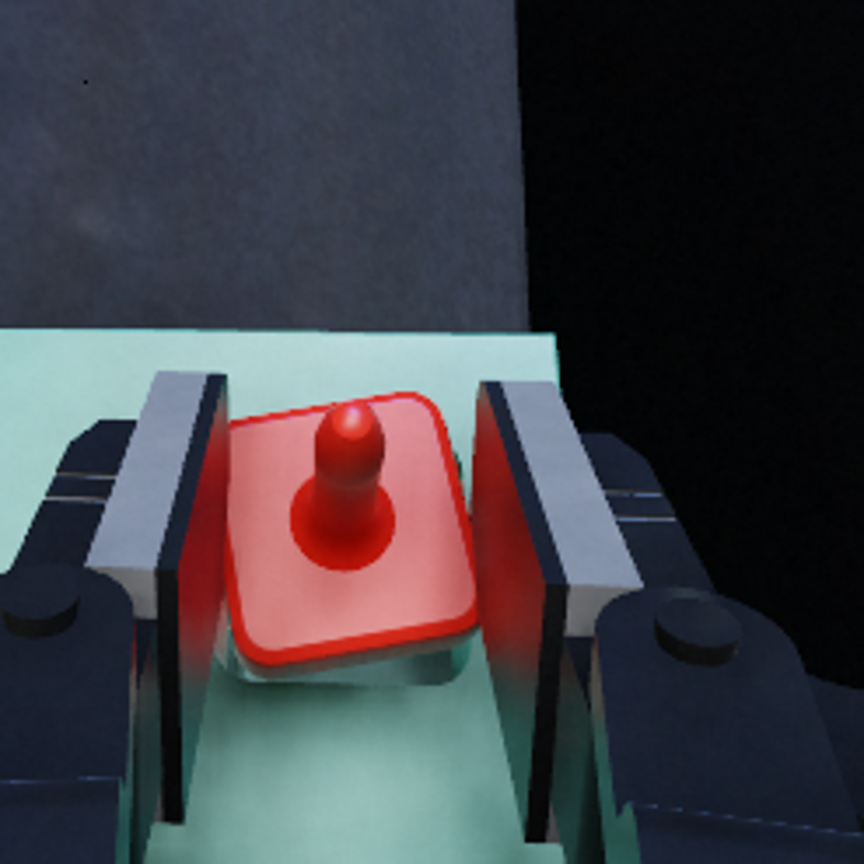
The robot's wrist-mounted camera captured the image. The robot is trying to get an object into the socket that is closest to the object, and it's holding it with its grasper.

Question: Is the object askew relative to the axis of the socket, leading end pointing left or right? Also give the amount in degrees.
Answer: left, 1 degree

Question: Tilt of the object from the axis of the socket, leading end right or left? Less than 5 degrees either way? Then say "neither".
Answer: neither

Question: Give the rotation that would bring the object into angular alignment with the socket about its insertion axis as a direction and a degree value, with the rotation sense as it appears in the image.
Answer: clockwise 11 deg

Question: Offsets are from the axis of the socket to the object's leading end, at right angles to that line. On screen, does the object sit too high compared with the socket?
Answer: No

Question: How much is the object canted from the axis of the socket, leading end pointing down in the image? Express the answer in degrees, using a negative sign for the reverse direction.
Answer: 1

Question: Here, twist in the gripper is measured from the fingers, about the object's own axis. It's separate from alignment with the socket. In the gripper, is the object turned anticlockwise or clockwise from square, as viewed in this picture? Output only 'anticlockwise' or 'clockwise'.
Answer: anticlockwise

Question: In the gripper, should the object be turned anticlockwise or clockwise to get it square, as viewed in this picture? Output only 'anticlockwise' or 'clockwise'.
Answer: clockwise
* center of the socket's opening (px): (341, 552)
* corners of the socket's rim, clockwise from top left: (222, 431), (461, 435), (473, 687), (212, 679)
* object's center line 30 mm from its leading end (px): (349, 444)
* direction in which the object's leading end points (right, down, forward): [0.04, 0.48, 0.88]

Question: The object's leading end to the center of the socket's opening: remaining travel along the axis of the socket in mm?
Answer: Unclear from nearly end-on: about 14 to 30 mm. A side view would help.
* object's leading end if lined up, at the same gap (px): (344, 511)
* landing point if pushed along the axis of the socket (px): (337, 578)
